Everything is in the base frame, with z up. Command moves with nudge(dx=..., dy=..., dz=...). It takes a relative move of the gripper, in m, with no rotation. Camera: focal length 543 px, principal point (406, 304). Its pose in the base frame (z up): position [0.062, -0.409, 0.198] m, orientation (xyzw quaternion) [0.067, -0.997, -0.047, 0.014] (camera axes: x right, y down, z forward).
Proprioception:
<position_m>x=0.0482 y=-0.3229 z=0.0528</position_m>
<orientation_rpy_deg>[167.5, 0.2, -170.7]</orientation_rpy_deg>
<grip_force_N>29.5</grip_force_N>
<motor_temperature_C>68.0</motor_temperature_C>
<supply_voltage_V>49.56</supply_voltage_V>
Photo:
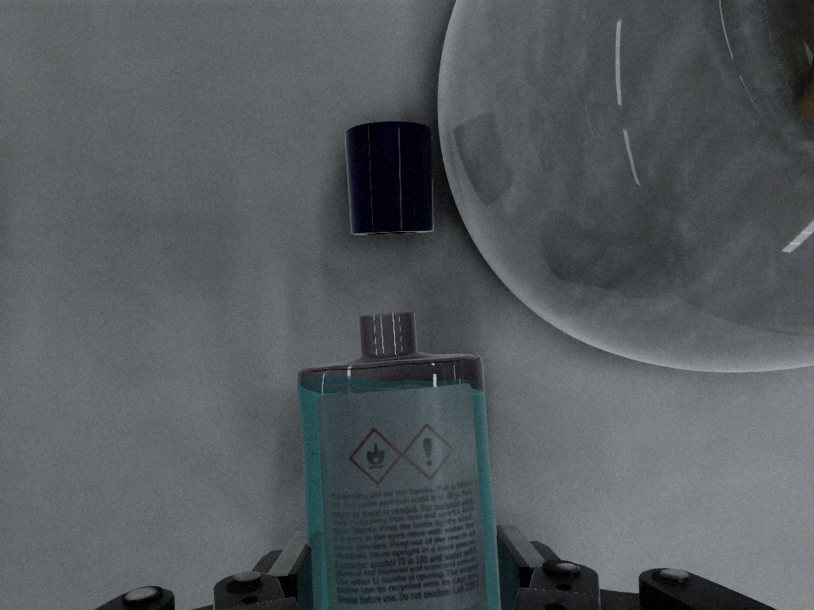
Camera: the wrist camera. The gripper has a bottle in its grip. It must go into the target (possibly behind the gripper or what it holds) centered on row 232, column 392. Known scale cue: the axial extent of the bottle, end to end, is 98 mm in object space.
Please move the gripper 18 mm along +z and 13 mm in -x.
nudge(dx=-0.0130, dy=0.0000, dz=0.0180)
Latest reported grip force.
29.5 N
